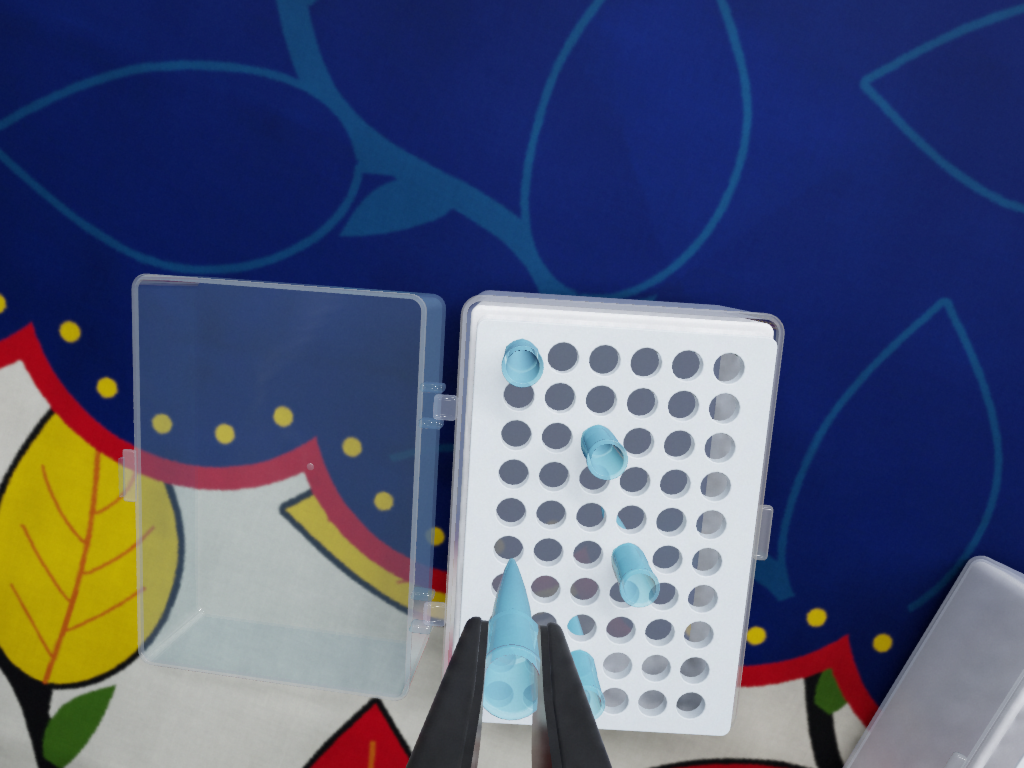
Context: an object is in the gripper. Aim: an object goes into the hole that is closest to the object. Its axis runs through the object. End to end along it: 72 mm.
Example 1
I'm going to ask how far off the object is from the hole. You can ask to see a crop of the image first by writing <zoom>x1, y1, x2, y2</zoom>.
<zoom>400, 450, 590, 640</zoom>
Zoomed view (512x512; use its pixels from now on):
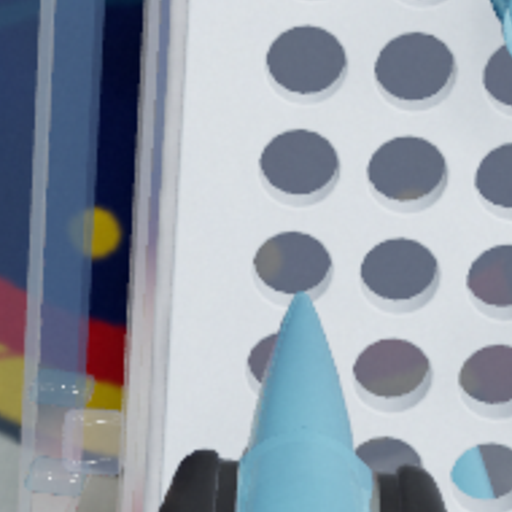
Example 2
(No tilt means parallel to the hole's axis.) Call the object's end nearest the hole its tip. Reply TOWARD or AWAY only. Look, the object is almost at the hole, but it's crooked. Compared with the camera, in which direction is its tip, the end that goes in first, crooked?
AWAY
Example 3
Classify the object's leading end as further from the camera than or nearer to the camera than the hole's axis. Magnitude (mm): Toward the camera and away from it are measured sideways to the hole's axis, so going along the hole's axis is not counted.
0 mm
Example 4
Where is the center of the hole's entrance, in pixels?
[298, 169]
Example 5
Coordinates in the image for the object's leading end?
[301, 300]
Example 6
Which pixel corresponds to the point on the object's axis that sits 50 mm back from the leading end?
[300, 492]
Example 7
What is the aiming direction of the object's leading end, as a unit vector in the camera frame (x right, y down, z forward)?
[0.00, 0.00, 1.00]
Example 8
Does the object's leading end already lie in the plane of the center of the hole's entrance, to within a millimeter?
no
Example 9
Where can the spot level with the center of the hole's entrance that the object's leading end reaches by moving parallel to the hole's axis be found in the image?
[300, 169]
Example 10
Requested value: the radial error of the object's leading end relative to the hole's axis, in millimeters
0 mm
